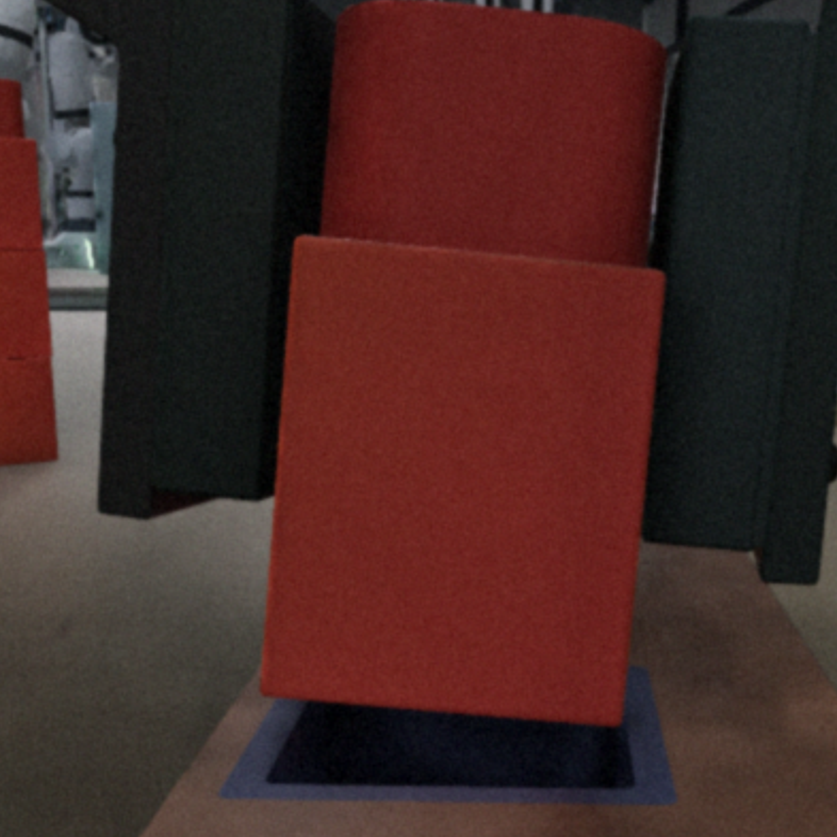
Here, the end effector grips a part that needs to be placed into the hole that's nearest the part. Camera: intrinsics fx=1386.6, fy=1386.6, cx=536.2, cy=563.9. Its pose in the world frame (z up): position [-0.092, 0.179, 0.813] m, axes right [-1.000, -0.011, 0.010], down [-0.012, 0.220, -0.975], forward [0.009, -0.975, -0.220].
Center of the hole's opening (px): (461, 723)
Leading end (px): (448, 677)
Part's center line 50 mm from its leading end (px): (494, 147)
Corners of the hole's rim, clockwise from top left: (324, 671), (618, 675), (636, 789), (262, 784)
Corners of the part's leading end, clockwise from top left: (309, 637), (597, 662), (623, 728), (257, 696)
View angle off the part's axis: 79°
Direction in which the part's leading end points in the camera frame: [-0.09, 0.99, 0.10]
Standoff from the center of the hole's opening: 5.0 mm
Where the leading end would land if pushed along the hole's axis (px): (448, 726)

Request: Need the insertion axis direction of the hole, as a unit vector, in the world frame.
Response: [0.00, 0.00, -1.00]

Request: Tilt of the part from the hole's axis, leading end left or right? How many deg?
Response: Left, 5°

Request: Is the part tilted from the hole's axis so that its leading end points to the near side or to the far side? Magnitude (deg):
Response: Near side, 7°

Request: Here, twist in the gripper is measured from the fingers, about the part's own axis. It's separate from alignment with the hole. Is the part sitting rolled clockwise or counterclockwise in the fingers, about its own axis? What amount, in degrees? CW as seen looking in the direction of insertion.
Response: Counterclockwise, 7°

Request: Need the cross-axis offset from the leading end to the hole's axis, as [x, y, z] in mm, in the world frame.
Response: [-1.2, -1.0, 0.0]

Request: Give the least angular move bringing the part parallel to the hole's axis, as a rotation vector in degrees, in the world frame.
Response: [-7, 5, 0]
